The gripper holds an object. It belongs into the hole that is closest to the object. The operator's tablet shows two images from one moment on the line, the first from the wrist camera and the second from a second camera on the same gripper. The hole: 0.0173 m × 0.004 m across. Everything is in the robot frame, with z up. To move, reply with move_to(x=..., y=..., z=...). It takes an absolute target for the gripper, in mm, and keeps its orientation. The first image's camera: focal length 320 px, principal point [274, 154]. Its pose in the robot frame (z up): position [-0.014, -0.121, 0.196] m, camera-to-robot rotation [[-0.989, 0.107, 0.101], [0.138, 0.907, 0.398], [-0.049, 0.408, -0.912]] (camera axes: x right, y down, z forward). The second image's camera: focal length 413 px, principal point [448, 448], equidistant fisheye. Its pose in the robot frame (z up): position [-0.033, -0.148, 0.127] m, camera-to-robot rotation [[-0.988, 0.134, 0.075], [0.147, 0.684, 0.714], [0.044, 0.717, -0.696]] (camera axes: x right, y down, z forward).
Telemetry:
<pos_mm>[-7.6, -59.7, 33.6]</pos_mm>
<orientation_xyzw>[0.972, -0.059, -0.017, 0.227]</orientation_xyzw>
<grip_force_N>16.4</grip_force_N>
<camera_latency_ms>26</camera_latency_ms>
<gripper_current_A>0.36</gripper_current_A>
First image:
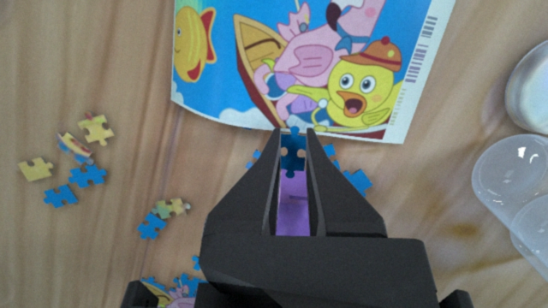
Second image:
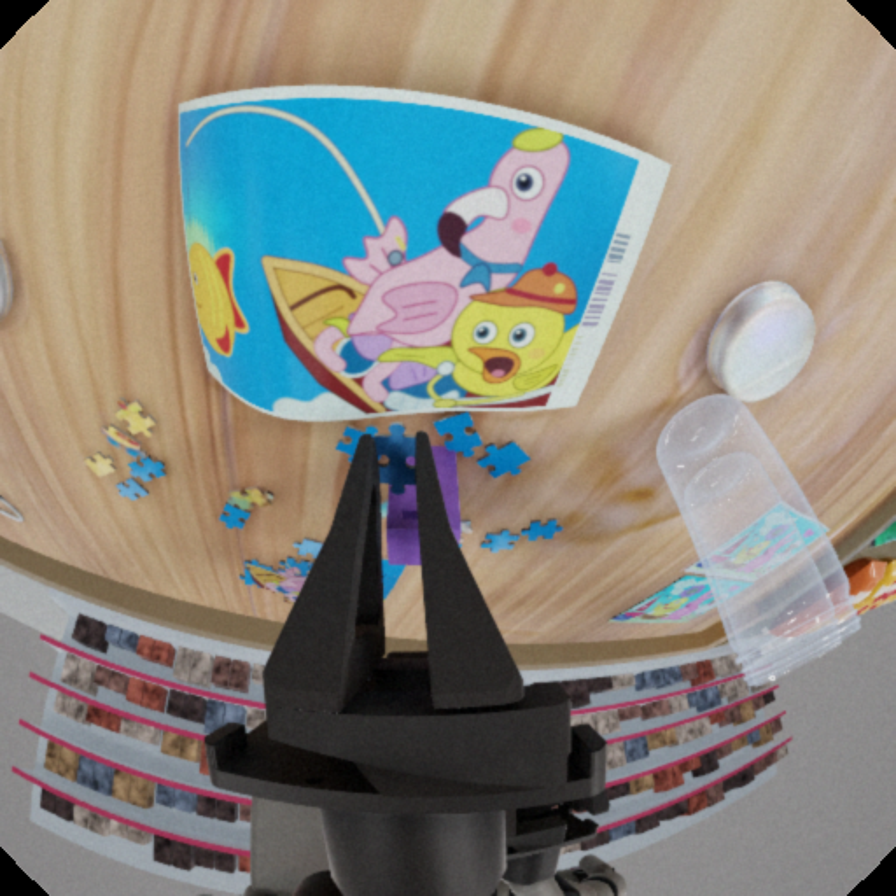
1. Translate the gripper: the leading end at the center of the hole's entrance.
move_to(x=-14.4, y=-45.7, z=34.5)
